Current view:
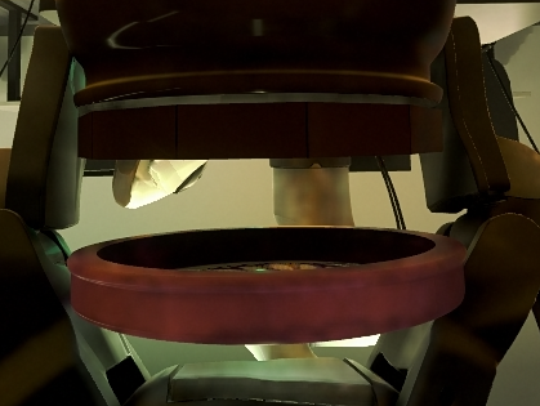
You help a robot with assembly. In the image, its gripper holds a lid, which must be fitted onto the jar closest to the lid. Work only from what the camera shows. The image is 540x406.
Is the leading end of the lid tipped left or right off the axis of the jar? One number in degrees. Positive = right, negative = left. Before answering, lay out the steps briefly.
Leading end at (265, 242)
10 mm back along its center line: (266, 300)
If it were straight, that would be at (266, 299)
The difference has a component of 0.7 px right
At about 5.64 px/mm, that's 0.7 / 5.64 = 0.1 mm
Its rear end leans asin(0.1 / 10) = 1° that way, so its leading end points left
Answer: -1

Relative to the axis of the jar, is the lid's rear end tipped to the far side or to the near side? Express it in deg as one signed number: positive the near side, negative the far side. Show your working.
Leading end at (265, 242)
10 mm back along its center line: (266, 300)
If it were straight, that would be at (266, 299)
The difference has a component of 1.1 px to the near side
At about 1.69 px/mm, that's 1.1 / 1.69 = 0.7 mm
Its rear end leans asin(0.7 / 10) = 4° that way, so its leading end points to the far side
Answer: 4

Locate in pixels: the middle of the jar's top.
(258, 153)

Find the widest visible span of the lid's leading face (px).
400 px

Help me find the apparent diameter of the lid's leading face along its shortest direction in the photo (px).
52 px

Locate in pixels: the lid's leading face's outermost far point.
(264, 225)

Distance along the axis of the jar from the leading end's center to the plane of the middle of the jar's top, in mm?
15.9 mm

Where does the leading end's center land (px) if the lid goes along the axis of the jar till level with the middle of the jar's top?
(263, 153)

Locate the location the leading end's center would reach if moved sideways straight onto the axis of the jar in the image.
(260, 246)
